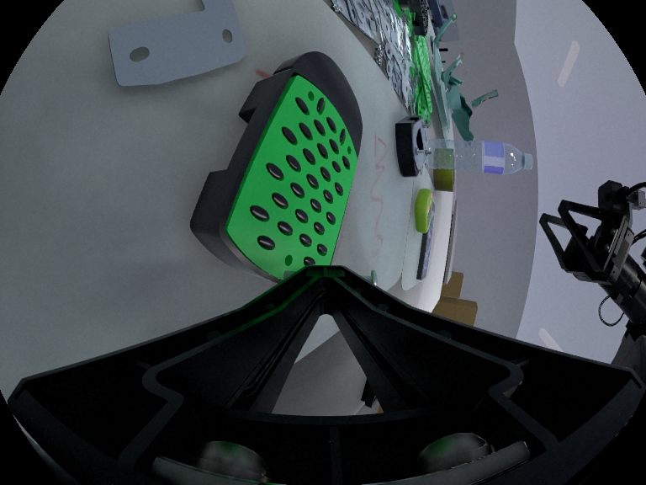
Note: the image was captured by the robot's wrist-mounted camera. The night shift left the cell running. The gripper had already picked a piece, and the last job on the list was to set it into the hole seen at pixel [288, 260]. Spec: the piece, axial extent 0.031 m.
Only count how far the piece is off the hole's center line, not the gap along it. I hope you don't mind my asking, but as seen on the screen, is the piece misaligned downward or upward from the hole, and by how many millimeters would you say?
Downward, 5.7 mm
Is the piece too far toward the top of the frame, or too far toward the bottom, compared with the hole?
Too far toward the bottom
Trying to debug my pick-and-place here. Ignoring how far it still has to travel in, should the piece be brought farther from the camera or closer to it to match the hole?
Farther
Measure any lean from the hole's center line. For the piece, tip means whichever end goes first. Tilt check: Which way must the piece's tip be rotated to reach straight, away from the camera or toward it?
The tip must be rotated 23° away from the camera.
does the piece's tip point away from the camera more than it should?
no
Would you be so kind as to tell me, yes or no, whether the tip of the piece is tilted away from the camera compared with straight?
No
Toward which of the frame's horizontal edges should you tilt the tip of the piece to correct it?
Toward the top edge
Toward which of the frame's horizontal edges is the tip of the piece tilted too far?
Toward the bottom edge
